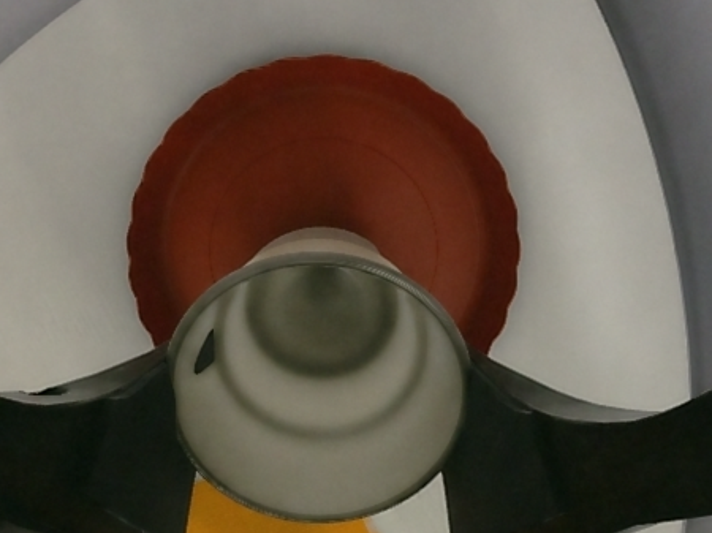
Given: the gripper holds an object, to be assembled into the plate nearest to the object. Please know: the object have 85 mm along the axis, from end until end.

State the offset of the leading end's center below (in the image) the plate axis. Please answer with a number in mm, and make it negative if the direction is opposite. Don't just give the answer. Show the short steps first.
Leading end at [321, 306], plate at [323, 264]
Gap along the axis ≈ 3.7 mm
Pushed straight in, it lands at [321, 304]
Its miss has a component of 40.1 px down in the image
Scale that way ≈ 2.29 px/mm
Offset = 40.1 / 2.29 = 17.5 mm
Answer: 17.5
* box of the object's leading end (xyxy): [248, 233, 394, 373]
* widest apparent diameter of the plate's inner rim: 386 px
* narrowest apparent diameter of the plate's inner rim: 377 px
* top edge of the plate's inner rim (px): [322, 58]
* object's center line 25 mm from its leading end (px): [320, 327]
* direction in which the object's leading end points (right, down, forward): [-0.01, -0.25, 0.97]
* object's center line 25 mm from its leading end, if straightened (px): [320, 327]
